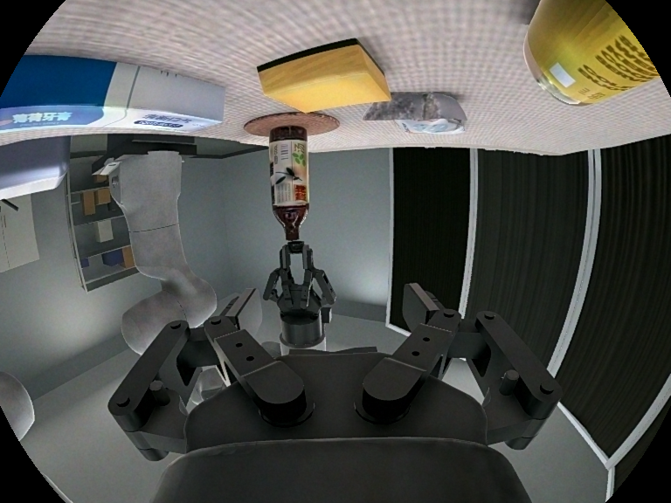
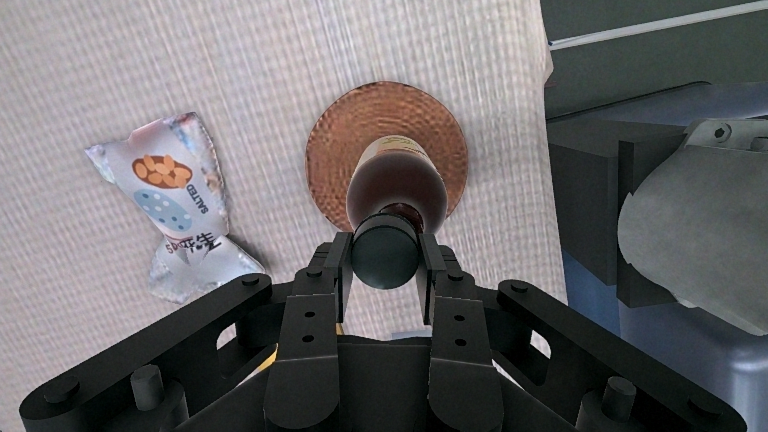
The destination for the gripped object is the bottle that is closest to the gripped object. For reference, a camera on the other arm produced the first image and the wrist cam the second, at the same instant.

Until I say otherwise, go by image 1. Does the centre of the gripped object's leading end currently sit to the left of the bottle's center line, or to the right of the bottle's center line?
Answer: Right
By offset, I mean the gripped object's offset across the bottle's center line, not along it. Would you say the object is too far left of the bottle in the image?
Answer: No
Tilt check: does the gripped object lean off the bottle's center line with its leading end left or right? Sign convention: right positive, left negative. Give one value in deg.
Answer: 0
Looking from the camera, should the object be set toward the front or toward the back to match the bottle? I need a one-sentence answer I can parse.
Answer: It should be set toward the back.
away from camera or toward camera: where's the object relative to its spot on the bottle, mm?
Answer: toward camera, 3.9 mm
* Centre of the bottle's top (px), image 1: (292, 239)
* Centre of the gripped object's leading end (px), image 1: (295, 242)
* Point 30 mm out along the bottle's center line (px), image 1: (293, 256)
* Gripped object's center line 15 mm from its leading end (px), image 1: (296, 251)
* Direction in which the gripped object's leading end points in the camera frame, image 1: [-0.03, -0.97, -0.24]
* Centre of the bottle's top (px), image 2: (398, 235)
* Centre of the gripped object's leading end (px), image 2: (385, 243)
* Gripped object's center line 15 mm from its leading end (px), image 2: (384, 257)
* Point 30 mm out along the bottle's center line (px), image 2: (401, 262)
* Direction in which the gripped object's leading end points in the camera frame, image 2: [0.02, -0.31, 0.95]
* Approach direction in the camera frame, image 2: [0.01, -0.30, 0.95]
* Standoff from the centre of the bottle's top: 4.9 mm
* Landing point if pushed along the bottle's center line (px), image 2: (385, 239)
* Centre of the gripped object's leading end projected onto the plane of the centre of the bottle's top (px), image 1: (295, 239)
